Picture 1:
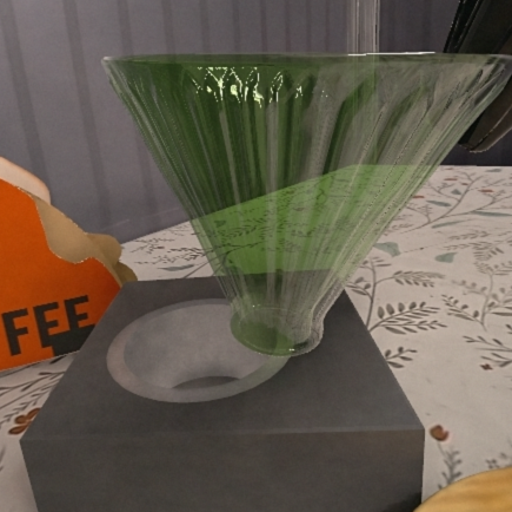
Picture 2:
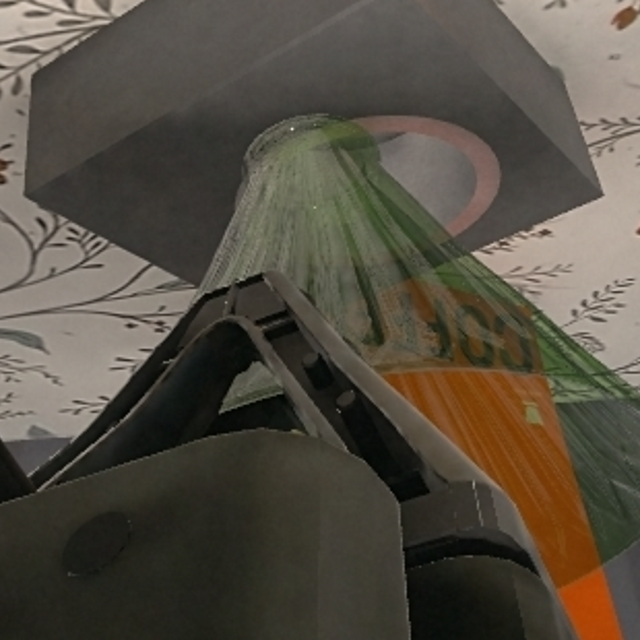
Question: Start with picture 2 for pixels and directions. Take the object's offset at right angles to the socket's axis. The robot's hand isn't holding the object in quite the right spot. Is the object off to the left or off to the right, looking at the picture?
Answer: It's off to the left.

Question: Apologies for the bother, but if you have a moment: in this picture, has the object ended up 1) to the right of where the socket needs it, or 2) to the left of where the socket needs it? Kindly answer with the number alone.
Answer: 2

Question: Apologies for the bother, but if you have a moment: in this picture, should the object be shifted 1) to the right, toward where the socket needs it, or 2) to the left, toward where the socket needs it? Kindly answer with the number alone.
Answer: 1

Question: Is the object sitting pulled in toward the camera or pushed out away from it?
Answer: Pulled in toward the camera, 22.6 mm.

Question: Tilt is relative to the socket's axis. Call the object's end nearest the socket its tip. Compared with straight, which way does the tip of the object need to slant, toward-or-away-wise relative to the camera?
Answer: Toward the camera
